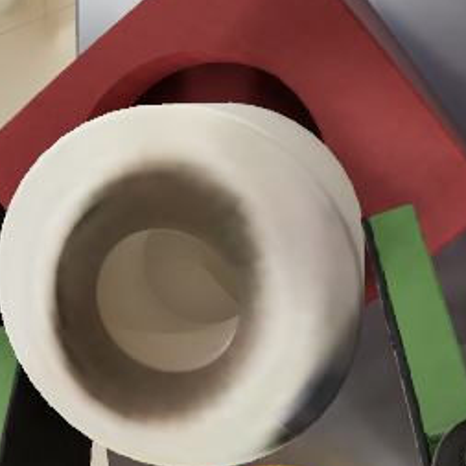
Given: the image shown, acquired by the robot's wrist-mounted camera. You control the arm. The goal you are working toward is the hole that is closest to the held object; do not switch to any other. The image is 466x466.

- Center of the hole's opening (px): (194,188)
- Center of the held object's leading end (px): (227,239)
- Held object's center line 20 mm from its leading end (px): (206,261)
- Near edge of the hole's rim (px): (324,142)
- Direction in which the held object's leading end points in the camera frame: [0.14, -0.06, 0.99]
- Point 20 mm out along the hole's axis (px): (163,193)
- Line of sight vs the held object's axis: 16°
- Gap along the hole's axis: 4 mm
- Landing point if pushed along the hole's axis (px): (232,236)
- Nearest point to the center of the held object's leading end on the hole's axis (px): (188,189)
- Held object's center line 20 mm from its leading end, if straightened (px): (200,252)

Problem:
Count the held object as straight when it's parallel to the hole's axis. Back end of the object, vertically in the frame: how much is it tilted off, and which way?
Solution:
5°, down

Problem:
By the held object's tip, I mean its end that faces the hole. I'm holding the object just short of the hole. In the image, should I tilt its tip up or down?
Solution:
Down

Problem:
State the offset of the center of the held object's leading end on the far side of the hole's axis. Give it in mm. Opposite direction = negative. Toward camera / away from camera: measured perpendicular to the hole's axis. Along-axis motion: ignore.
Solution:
-5

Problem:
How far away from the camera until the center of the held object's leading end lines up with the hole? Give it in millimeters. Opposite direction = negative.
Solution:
+5
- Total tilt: 5°
